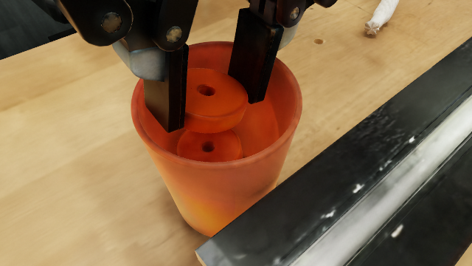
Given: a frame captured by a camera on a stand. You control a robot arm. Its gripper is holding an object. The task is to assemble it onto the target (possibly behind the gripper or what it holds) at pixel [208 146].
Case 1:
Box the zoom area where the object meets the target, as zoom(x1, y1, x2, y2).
zoom(110, 40, 330, 260)
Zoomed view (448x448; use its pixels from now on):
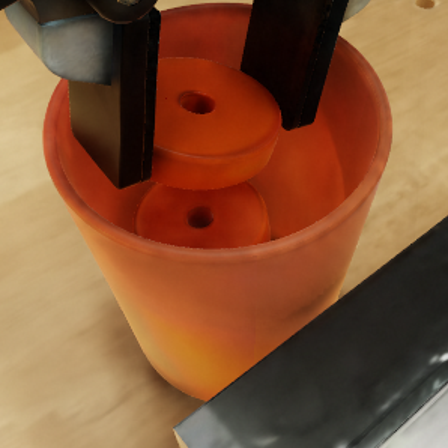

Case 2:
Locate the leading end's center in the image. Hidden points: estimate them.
(190, 136)

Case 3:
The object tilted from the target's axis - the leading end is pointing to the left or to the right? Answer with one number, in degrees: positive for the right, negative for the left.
-10

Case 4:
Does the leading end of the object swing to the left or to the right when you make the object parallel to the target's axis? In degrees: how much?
10° right

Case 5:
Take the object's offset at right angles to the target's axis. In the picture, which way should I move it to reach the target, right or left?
right

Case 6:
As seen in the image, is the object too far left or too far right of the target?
Too far left

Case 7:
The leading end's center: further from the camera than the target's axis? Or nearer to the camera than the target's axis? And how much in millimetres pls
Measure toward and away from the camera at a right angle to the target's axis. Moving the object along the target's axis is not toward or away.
5 mm nearer

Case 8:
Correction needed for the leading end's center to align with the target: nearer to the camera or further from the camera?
Further

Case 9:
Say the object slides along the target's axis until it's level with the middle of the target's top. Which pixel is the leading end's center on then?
(199, 231)

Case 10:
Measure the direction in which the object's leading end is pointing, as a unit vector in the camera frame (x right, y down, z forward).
[-0.17, 0.73, 0.66]

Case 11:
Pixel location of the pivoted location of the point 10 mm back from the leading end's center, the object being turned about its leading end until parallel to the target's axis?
(187, 104)

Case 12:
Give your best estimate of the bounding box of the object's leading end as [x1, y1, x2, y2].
[105, 89, 272, 192]

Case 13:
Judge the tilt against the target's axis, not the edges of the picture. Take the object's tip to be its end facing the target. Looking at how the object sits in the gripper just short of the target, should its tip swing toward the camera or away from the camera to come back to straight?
Its tip should swing 8° away from the camera.

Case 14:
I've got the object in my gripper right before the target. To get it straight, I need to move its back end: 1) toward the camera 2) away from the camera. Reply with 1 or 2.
1

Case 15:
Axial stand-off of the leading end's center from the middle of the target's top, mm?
37 mm

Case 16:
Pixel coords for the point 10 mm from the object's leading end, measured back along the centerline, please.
(194, 100)

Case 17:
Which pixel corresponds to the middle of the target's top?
(200, 216)

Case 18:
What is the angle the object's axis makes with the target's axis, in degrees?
12
